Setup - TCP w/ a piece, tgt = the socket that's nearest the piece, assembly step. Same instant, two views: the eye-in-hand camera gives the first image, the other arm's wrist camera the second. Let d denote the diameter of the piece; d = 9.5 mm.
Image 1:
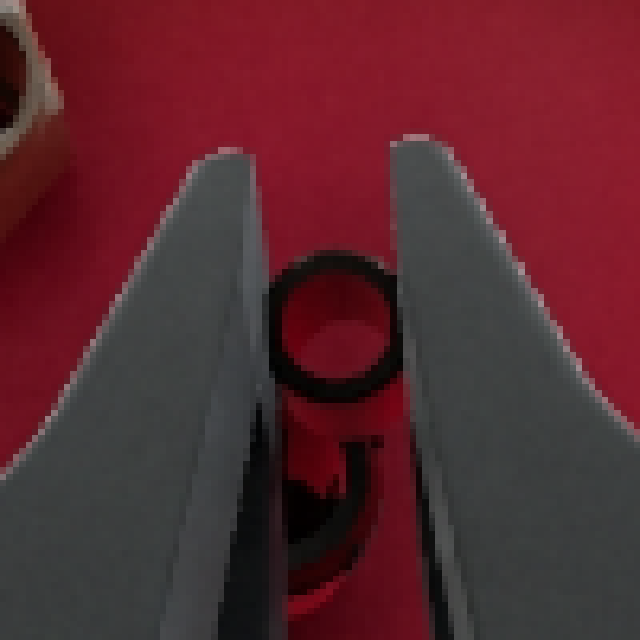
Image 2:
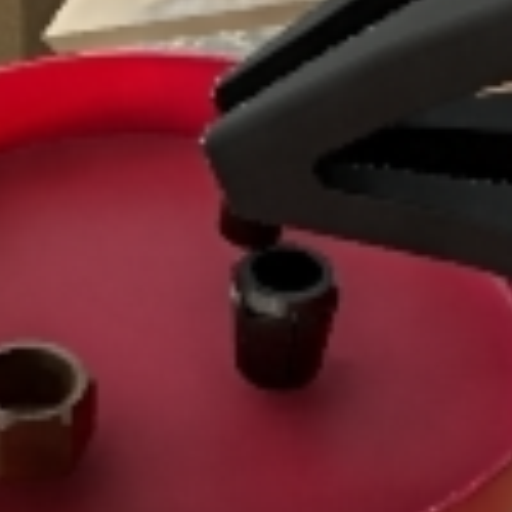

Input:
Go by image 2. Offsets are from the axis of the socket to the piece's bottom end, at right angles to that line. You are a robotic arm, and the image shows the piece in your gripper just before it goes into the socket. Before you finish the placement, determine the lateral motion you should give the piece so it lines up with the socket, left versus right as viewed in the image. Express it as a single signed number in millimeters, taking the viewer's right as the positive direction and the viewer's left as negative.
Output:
+6.0 mm

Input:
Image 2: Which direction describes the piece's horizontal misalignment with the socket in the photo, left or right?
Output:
Left

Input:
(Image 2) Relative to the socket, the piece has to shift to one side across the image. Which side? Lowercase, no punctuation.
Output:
right

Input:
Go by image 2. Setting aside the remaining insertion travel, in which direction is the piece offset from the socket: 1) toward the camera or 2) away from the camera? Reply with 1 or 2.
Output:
2
